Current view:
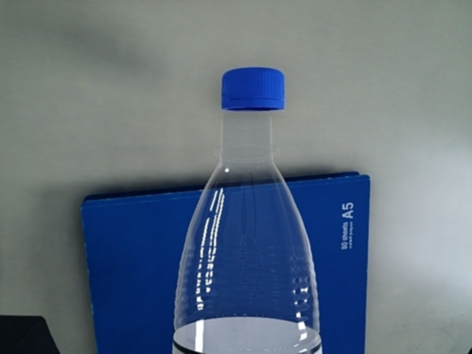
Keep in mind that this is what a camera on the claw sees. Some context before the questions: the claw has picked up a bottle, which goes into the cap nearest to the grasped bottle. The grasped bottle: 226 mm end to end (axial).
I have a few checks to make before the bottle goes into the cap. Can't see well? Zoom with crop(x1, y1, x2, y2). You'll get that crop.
crop(140, 80, 380, 320)
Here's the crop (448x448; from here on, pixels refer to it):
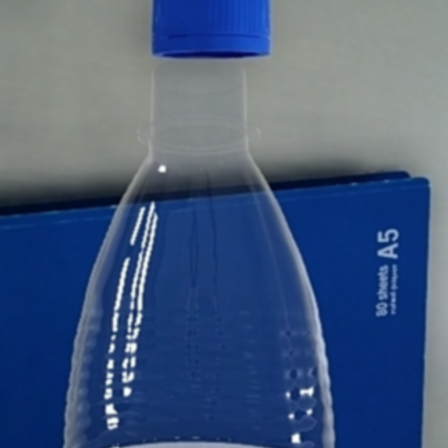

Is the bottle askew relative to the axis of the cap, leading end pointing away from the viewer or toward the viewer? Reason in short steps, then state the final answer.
If it were straight, the bottle would be seen about 88° from end-on
It's seen about 67° from end-on
Its rear end leans 88 - 67 = 21° toward the viewer, so its leading end points away from the viewer
=> away
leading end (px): (198, 76)
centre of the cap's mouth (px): (210, 54)
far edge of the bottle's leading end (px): (199, 93)
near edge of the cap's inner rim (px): (211, 51)
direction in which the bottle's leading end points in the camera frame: [0.01, -0.98, 0.22]
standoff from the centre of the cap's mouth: 5.6 mm
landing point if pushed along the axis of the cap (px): (198, 54)
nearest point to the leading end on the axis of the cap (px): (210, 76)
